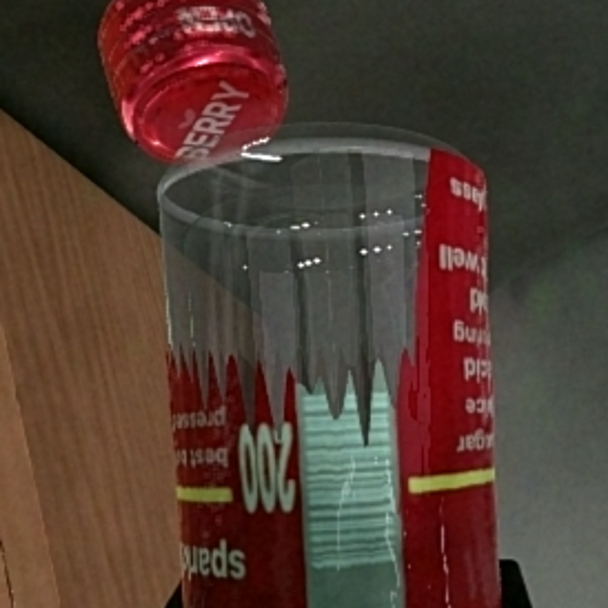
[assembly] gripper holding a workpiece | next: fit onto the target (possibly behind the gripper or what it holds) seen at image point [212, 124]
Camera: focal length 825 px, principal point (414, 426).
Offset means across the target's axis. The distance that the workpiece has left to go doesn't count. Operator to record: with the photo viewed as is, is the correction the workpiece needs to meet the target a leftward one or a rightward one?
Leftward

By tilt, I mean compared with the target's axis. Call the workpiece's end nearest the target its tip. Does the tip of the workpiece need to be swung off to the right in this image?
No.

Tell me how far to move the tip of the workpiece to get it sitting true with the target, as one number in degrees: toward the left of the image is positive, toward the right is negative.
14°

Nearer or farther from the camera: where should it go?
nearer

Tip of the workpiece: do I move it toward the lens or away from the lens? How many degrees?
Away from the lens, 13°
